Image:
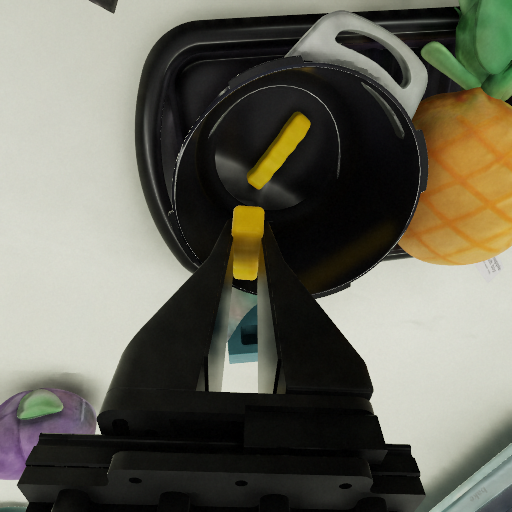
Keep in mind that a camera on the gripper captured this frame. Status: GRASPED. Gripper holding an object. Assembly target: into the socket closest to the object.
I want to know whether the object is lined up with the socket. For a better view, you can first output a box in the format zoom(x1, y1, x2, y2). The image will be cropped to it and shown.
zoom(150, 210, 330, 390)
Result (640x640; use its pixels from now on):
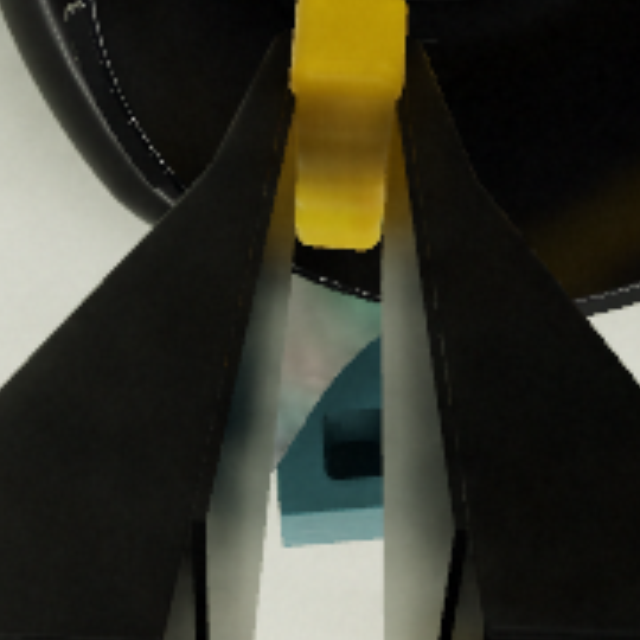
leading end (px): x=338, y=214
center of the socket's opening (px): x=357, y=443
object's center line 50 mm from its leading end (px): x=346, y=43
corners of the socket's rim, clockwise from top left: x=320, y=412, x=388, y=406, x=395, y=475, x=325, y=481
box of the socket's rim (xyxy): [320, 406, 395, 481]
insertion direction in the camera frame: [-0.05, 0.44, 0.90]
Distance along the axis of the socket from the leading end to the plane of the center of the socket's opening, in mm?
Can't tell exactly from nearly end-on: roughly 73 to 99 mm. A side view would help.
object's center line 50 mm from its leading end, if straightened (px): x=350, y=23
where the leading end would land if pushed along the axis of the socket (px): x=326, y=386
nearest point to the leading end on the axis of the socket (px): x=383, y=292
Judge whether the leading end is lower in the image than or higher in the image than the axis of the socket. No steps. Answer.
higher
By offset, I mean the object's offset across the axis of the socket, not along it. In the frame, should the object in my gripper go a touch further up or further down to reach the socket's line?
down
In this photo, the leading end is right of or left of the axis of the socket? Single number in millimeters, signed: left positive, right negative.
6.3
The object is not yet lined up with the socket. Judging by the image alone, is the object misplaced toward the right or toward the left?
Toward the left
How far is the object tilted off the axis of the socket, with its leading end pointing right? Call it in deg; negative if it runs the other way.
0
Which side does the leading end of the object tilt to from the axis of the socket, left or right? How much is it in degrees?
0 degrees
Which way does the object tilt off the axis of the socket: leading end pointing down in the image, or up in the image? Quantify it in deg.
up, 3 degrees
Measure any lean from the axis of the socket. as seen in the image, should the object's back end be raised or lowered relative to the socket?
it should be raised.
